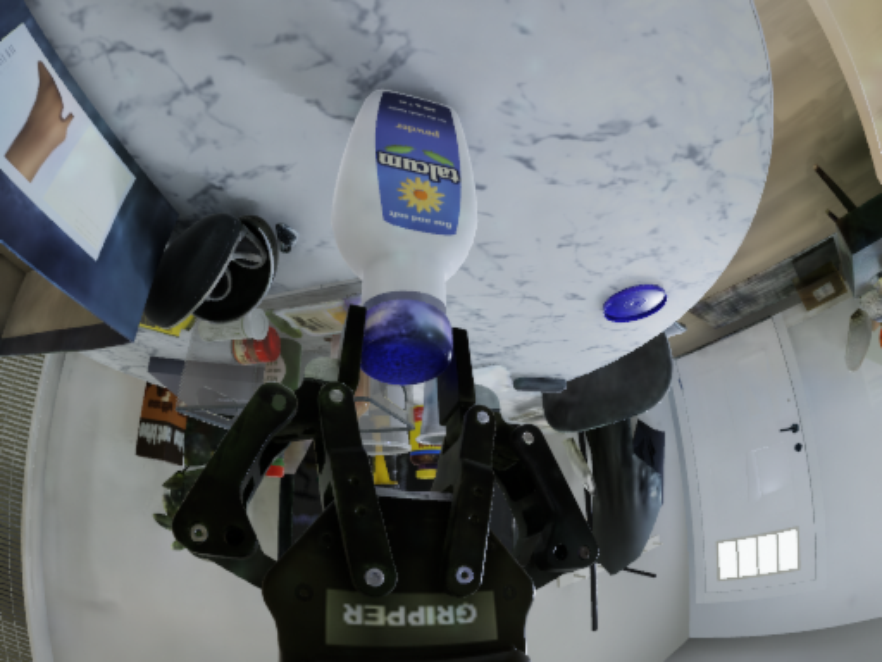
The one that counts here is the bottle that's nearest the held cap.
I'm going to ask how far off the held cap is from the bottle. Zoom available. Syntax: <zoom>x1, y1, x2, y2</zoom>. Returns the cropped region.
<zoom>330, 240, 510, 420</zoom>
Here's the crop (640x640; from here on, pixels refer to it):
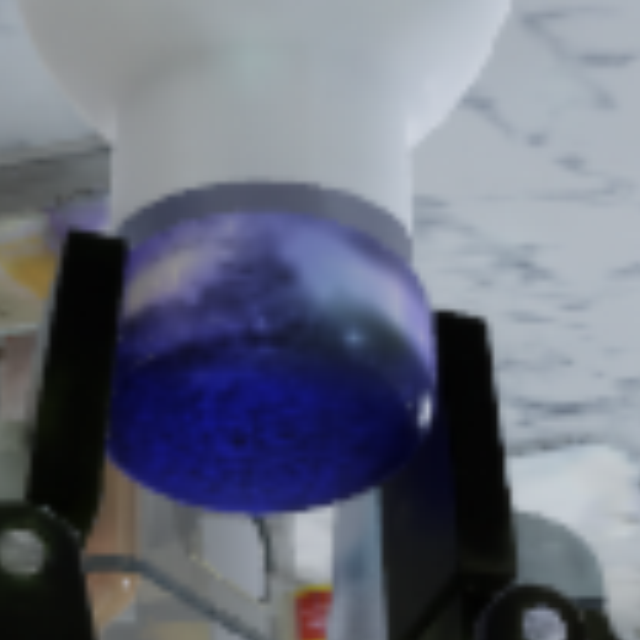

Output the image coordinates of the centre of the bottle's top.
(259, 259)

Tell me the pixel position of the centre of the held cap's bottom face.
(262, 322)

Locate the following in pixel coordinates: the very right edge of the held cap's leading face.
(430, 325)

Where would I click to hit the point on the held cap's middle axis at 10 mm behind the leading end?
(260, 390)

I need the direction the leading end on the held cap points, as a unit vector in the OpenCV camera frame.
[-0.04, -0.78, 0.62]

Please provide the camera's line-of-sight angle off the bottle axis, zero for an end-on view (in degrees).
62

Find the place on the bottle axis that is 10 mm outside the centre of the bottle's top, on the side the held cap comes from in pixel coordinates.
(259, 335)

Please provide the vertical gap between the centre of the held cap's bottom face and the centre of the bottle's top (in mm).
6.8

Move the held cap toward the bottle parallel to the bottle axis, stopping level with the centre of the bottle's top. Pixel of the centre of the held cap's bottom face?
(262, 272)

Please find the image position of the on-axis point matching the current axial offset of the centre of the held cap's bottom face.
(259, 310)

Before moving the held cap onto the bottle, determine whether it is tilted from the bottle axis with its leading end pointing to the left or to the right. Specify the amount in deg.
1° right

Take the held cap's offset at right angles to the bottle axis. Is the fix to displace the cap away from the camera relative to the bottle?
No

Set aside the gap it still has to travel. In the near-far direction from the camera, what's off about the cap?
It's too far from the camera.

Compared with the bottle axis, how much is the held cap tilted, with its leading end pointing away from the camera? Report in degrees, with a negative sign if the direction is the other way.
14

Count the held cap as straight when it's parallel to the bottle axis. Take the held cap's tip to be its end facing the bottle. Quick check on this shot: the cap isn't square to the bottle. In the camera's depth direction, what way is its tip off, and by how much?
Away from the camera, 14°
